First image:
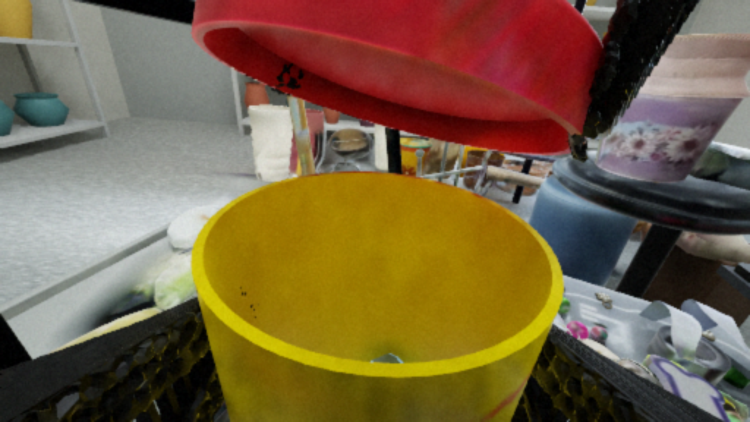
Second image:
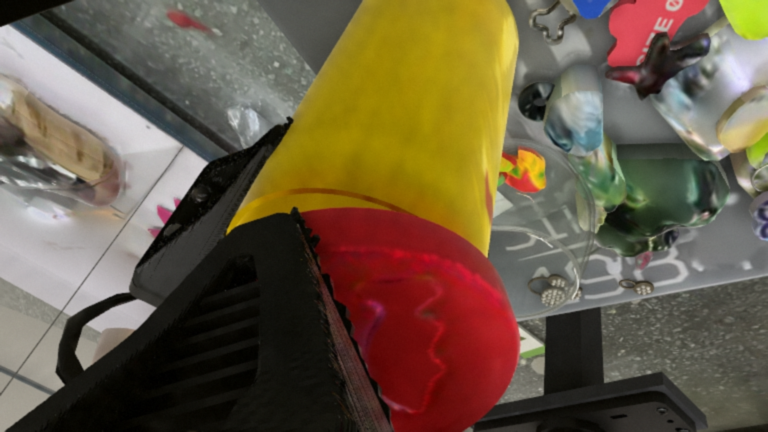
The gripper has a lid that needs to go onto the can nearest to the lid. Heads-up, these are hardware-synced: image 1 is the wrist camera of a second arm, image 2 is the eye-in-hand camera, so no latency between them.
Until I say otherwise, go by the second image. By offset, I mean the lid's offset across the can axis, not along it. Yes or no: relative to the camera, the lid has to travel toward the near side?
No
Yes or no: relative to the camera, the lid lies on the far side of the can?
No
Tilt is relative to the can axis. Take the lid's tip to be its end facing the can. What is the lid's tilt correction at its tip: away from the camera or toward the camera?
The tip needs 12° toward the camera.
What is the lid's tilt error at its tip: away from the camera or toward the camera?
The tip is off by 12° away from the camera.
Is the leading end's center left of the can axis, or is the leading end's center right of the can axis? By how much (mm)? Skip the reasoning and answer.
3.9 mm right
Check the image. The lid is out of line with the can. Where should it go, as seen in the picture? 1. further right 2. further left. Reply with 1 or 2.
2
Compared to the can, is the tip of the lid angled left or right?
Left.
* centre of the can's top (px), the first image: (379, 223)
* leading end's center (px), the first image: (388, 110)
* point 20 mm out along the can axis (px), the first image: (386, 145)
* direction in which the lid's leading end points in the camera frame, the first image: [-0.26, 0.95, 0.18]
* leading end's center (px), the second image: (347, 336)
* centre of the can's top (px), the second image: (349, 284)
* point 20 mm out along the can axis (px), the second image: (332, 338)
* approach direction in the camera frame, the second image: [0.22, -0.71, 0.67]
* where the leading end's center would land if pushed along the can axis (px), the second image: (369, 263)
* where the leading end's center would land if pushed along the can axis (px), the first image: (380, 201)
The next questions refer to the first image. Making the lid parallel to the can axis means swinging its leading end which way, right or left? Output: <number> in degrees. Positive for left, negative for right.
-11
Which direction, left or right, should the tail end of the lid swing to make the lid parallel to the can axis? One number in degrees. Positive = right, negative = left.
-11
